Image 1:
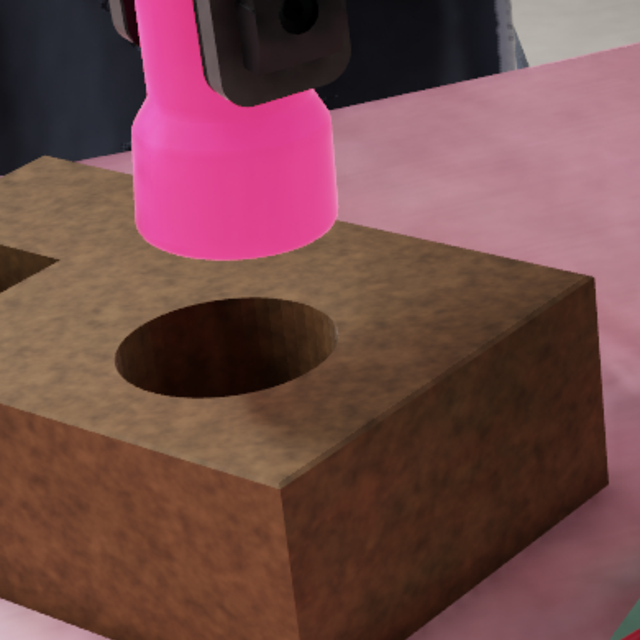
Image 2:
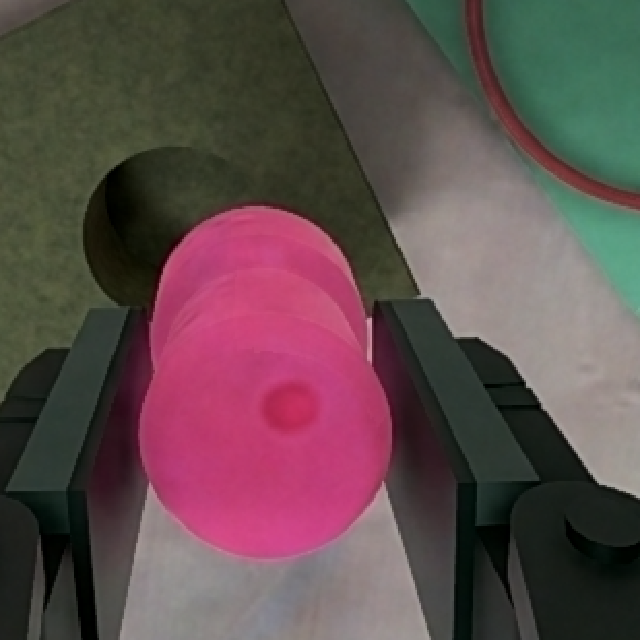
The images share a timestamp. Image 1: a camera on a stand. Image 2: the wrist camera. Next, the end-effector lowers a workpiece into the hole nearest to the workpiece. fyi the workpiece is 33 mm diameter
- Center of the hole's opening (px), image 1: (226, 346)
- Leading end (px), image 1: (237, 227)
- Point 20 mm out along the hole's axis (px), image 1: (211, 240)
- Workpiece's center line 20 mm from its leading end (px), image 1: (230, 109)
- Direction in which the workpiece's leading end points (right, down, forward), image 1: [0.07, 0.91, 0.41]
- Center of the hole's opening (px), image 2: (176, 237)
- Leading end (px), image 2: (256, 299)
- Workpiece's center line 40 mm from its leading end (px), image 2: (264, 419)
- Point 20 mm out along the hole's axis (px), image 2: (168, 275)
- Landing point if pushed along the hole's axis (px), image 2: (251, 241)
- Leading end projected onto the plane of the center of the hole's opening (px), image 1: (257, 380)
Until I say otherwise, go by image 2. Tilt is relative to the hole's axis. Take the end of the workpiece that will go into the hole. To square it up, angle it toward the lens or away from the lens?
Toward the lens
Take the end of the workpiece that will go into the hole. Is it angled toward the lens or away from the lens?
Away from the lens
